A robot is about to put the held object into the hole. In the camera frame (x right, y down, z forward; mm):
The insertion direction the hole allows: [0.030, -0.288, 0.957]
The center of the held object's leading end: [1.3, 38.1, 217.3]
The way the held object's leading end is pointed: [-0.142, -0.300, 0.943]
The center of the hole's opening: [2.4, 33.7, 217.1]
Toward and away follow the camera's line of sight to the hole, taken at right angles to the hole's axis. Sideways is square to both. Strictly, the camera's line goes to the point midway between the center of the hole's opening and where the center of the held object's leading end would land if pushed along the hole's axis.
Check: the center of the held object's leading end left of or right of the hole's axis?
left

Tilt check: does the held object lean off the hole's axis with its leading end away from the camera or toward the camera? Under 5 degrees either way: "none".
none

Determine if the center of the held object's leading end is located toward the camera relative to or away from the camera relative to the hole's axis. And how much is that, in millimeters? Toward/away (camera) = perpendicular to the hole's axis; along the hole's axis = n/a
4.3 mm away

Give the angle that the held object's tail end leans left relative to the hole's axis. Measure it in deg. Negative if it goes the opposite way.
-10
